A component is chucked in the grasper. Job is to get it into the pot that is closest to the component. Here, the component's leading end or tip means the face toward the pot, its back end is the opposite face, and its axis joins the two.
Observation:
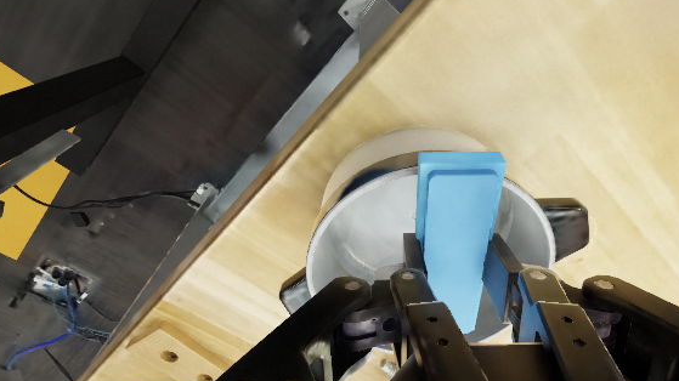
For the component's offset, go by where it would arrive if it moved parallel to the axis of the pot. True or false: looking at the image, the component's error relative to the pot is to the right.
True

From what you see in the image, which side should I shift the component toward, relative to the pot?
The left

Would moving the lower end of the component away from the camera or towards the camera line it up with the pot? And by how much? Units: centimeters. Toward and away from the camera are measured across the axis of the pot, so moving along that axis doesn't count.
Away, 2.10 cm

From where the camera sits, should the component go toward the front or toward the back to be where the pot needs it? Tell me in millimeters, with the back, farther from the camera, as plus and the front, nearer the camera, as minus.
+21.0 mm

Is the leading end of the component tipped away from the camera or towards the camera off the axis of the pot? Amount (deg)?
Towards, 1 degree

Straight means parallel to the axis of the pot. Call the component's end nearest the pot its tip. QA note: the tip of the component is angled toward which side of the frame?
Right

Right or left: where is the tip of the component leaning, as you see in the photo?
right

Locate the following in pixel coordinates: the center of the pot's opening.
(430, 278)

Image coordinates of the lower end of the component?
(448, 246)

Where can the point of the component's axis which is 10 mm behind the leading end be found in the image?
(451, 261)

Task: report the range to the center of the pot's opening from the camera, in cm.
19.4 cm

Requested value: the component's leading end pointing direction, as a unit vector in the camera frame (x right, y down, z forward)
[0.02, -0.56, 0.83]

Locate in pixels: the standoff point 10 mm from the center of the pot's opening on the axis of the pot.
(433, 292)

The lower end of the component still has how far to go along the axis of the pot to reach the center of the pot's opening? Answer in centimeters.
0.49 cm

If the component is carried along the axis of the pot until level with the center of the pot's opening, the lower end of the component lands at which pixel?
(446, 240)

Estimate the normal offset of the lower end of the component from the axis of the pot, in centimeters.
2.44 cm
